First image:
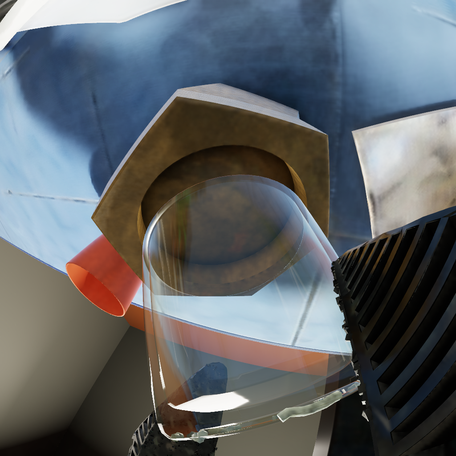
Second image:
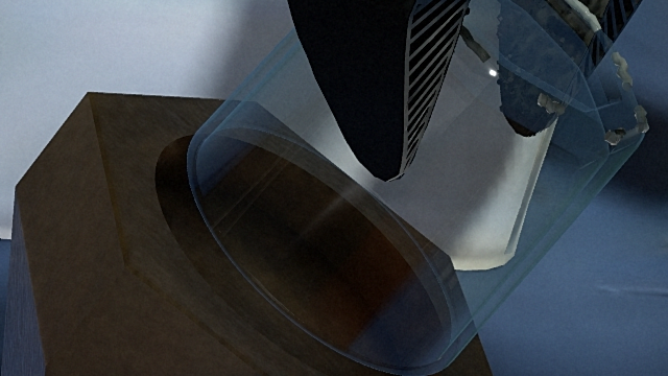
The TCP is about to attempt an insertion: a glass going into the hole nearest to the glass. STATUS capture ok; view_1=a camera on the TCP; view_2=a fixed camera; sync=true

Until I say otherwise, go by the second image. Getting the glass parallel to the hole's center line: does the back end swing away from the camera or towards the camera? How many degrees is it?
away, 1°
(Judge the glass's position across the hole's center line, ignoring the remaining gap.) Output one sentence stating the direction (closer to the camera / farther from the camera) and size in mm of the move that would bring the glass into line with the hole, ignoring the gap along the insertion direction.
Move it 5.0 mm farther from the camera.
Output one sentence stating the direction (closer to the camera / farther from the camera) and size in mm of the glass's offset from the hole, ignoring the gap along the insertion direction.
The glass is 5.0 mm closer to the camera.
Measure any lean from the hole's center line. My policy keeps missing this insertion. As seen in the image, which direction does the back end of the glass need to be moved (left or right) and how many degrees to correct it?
Left, 2 degrees
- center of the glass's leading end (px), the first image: (230, 251)
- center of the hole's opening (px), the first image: (226, 229)
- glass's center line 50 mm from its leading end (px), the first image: (265, 363)
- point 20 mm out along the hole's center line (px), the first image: (236, 262)
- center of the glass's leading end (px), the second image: (325, 245)
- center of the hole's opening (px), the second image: (303, 260)
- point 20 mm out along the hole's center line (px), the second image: (357, 196)
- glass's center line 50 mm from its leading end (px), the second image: (470, 85)
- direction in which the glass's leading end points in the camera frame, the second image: [-0.60, 0.67, 0.43]
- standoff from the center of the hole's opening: 8.6 mm
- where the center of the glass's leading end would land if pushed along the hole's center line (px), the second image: (302, 272)
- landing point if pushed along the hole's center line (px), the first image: (226, 238)
